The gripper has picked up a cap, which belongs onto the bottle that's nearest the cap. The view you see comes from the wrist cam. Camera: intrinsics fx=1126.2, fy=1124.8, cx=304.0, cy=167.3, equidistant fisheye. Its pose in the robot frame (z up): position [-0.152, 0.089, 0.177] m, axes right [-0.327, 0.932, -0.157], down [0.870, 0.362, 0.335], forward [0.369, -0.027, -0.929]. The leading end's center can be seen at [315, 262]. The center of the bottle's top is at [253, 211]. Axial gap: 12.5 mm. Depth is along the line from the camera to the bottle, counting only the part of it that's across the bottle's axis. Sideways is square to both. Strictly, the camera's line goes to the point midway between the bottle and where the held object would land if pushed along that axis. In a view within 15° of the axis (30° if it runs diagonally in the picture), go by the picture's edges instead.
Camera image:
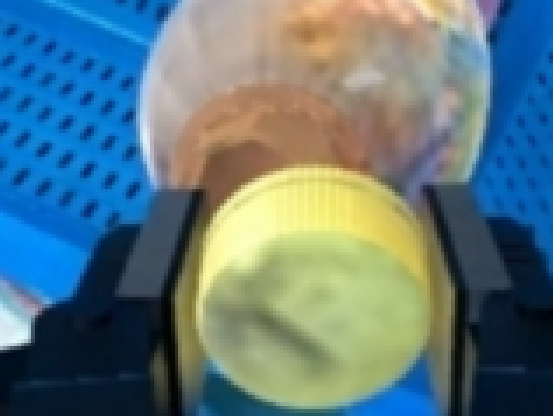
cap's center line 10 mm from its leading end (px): [316, 307]
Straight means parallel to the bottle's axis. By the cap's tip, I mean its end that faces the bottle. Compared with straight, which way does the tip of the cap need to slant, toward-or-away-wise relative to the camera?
Away from the camera
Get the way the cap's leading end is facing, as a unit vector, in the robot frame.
[-0.12, -0.21, -0.97]
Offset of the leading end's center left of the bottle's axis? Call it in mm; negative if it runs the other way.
-10.8
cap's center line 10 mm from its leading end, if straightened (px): [303, 295]
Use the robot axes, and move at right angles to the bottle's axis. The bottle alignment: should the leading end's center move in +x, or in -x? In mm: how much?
+x, 1.9 mm
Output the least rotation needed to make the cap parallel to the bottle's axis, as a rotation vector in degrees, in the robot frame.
[12, -7, 0]
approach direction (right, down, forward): [0.16, -0.34, 0.93]
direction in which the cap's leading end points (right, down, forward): [-0.01, -0.50, 0.86]
